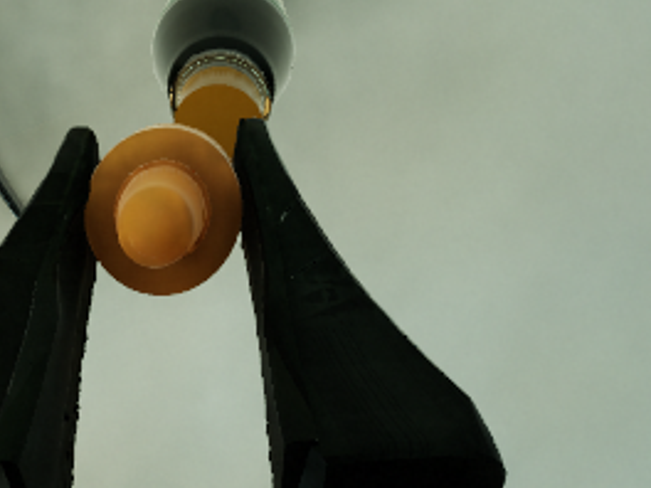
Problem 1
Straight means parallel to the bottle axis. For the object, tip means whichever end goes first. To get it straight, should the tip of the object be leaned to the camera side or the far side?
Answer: Lean it 25° to the camera side.

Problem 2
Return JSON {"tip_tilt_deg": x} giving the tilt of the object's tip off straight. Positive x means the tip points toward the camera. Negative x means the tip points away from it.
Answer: {"tip_tilt_deg": -25}

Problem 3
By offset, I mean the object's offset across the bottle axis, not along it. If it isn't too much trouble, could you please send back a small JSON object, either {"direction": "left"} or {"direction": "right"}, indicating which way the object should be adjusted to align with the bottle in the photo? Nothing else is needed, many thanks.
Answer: {"direction": "right"}
